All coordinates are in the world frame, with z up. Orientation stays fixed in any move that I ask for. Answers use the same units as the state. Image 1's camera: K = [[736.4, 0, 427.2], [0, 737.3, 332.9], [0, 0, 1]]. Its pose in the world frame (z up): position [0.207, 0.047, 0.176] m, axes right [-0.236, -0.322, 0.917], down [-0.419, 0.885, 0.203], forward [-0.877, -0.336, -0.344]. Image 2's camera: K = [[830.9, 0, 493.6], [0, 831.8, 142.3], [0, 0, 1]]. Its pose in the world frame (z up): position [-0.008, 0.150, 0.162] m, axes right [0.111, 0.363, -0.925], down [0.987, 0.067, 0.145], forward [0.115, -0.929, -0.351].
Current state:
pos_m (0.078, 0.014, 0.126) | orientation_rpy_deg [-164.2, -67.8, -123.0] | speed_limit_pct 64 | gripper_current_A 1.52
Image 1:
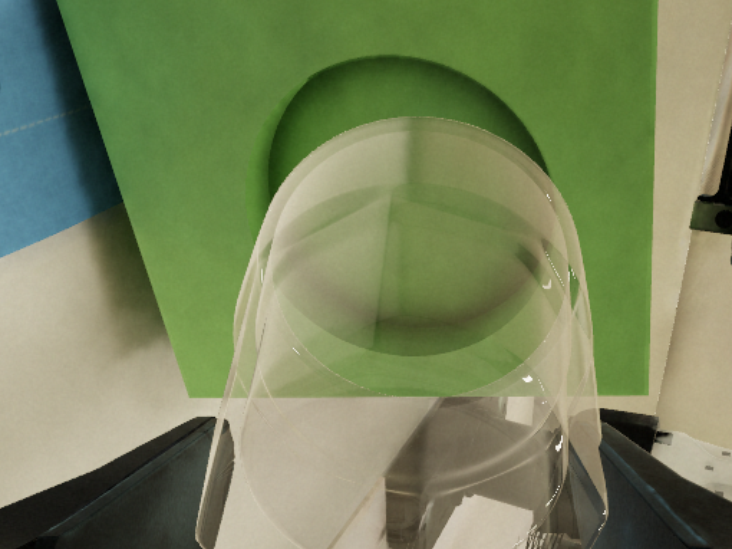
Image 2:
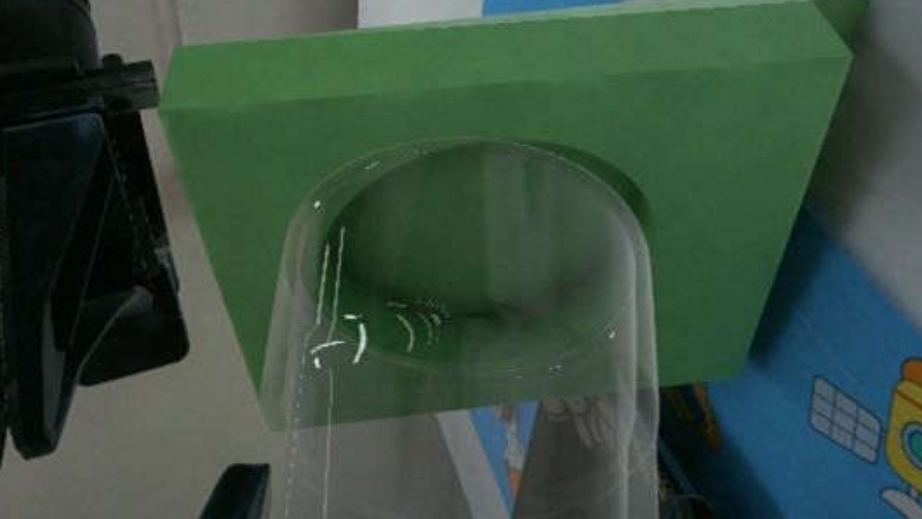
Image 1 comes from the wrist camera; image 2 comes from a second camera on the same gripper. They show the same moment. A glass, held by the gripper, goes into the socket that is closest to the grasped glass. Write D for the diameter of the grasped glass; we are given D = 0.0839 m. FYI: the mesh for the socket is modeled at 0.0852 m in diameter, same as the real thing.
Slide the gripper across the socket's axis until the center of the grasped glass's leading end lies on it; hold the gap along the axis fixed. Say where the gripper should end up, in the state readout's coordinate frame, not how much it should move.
(0.088, 0.009, 0.118)
